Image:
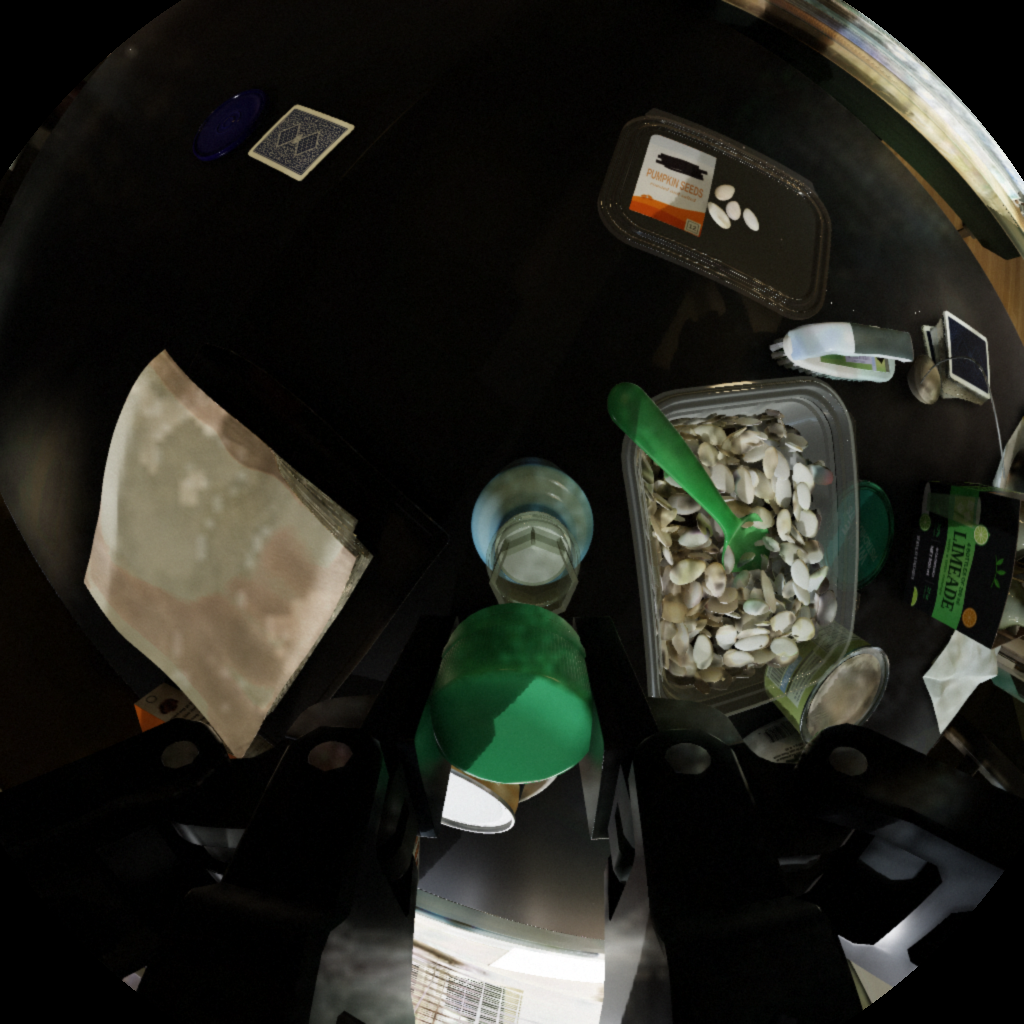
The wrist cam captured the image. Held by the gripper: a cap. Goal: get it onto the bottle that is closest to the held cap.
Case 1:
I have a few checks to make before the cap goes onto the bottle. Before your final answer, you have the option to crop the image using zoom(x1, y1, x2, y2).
zoom(370, 470, 720, 820)
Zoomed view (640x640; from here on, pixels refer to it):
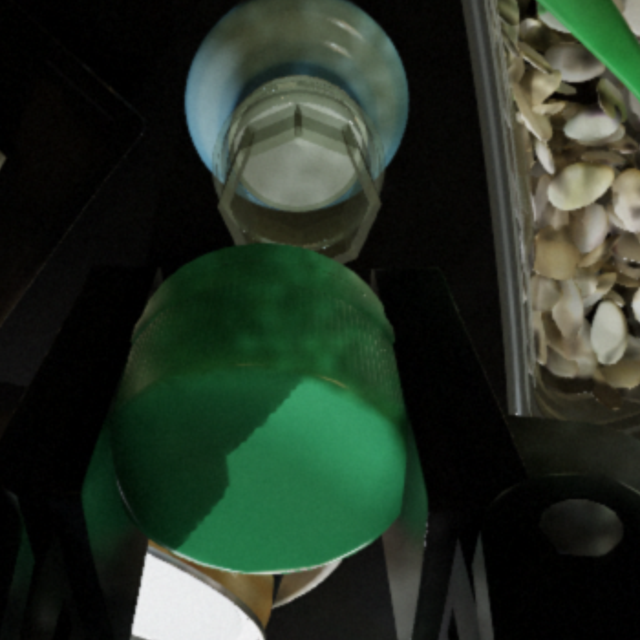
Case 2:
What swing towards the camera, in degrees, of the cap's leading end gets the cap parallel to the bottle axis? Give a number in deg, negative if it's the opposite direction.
-6
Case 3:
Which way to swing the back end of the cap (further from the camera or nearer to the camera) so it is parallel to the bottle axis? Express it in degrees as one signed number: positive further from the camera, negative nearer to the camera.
-6
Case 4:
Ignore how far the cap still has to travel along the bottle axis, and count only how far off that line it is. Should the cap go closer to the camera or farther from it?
Closer
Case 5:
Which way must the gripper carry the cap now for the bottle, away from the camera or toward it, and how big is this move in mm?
Toward the camera, 6.4 mm.
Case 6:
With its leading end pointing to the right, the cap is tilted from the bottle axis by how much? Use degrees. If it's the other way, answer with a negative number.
-1
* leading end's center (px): [264, 353]
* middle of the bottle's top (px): [299, 206]
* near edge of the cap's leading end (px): [267, 241]
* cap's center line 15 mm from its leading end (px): [260, 457]
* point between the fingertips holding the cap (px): [266, 346]
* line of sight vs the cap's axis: 36°
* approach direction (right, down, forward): [0.04, -0.16, 0.99]
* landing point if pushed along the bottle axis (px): [272, 251]
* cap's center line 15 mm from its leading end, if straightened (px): [258, 444]
